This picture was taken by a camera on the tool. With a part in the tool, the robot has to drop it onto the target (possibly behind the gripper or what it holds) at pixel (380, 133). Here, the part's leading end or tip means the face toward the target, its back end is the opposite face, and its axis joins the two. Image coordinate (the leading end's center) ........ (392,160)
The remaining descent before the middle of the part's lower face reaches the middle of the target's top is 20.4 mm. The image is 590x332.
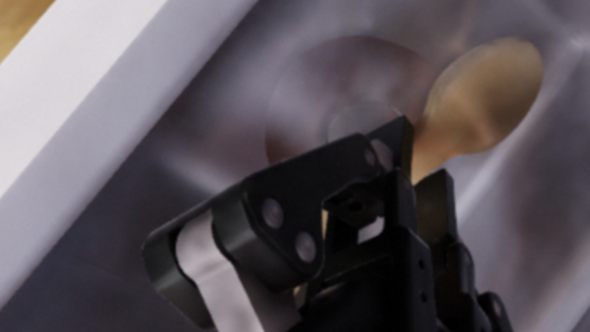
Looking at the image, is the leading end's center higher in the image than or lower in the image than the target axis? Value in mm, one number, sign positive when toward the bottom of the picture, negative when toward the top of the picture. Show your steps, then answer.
Leading end at (392,160), target at (380,133)
Gap along the axis ≈ 20.4 mm
Pushed straight on, it lands at (379,142)
Its miss has a component of 8.9 px toward the bottom of the picture
Scale that way ≈ 2.02 px/mm
Offset = 8.9 / 2.02 = 4.4 mm
So: +4.4
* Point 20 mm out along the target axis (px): (393,150)
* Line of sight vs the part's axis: 29°
